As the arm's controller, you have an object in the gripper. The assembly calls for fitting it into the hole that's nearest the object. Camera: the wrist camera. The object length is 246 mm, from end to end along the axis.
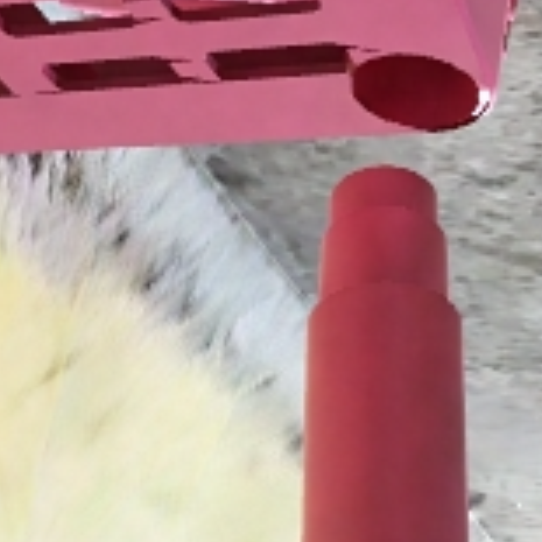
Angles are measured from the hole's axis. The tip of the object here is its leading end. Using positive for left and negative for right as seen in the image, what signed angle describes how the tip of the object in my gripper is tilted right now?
7°

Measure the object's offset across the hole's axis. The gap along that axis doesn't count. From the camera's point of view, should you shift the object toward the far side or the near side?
The near side

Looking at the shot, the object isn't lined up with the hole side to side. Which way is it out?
Left

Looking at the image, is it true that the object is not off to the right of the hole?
Yes

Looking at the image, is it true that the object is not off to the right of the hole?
Yes

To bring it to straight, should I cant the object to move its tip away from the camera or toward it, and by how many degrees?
Tip toward the camera, 14°

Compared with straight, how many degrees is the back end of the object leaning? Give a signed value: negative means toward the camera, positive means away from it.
-14°
